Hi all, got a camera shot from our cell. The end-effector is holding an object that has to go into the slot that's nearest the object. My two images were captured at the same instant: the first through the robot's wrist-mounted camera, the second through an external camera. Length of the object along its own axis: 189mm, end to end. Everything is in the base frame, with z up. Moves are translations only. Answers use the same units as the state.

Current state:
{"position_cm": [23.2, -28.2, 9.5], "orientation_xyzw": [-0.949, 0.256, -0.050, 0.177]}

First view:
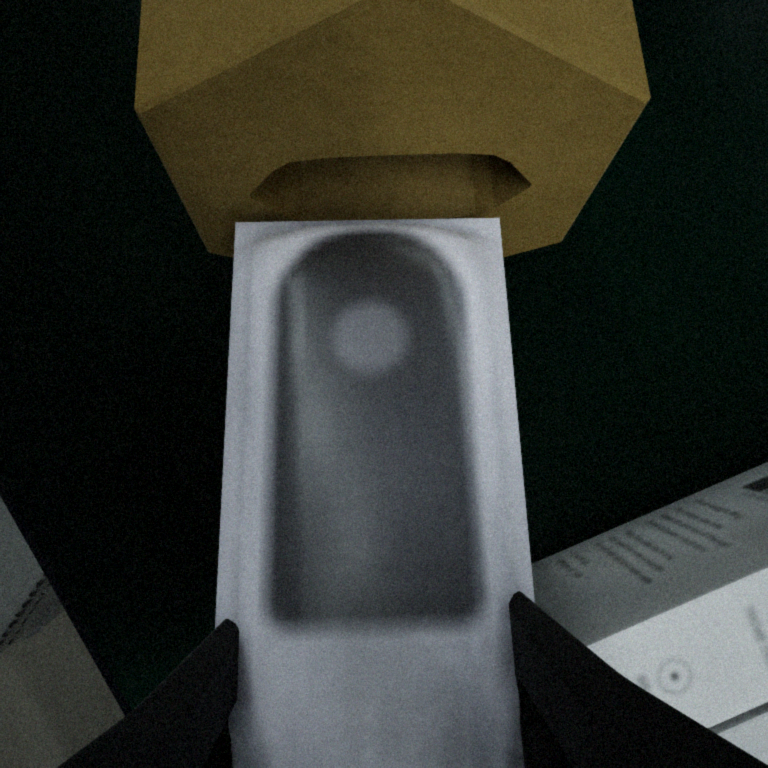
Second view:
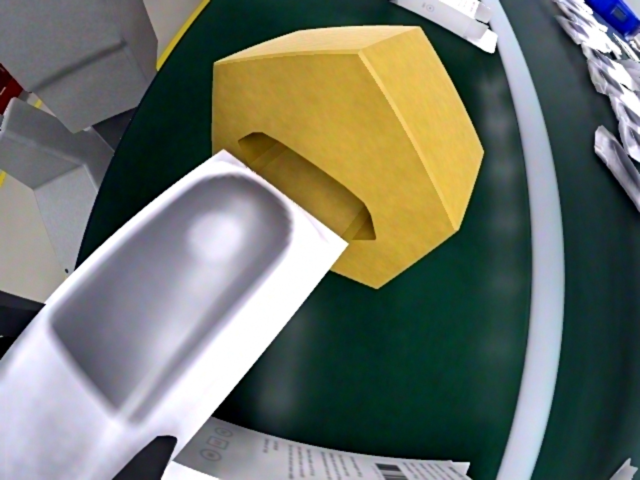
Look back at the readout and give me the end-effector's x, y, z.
[23.2, -28.2, 9.5]
